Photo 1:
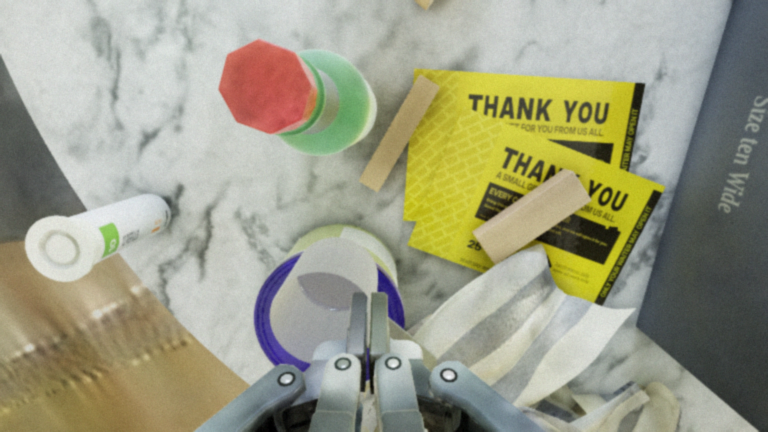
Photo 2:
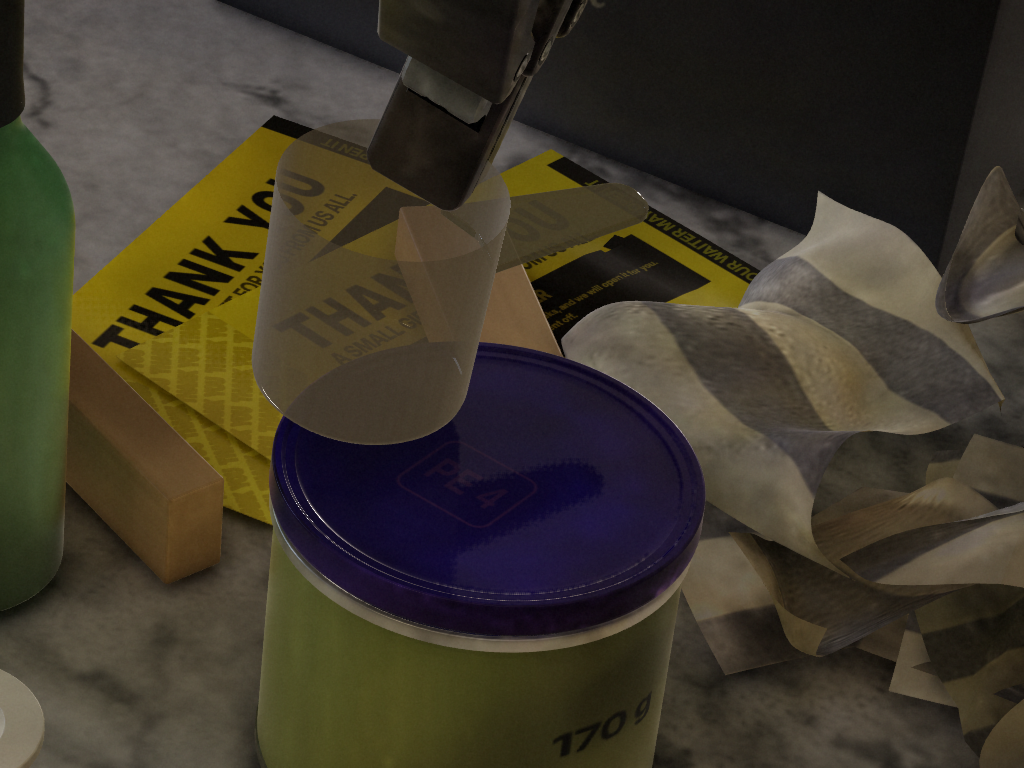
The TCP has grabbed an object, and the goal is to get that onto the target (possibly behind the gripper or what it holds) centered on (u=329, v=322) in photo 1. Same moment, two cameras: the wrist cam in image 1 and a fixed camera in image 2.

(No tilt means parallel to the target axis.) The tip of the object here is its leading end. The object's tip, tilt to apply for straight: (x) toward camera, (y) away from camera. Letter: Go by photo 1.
y
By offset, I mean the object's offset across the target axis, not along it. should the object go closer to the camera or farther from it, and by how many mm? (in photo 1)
farther from the camera, 32 mm
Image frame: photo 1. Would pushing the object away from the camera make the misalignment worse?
No
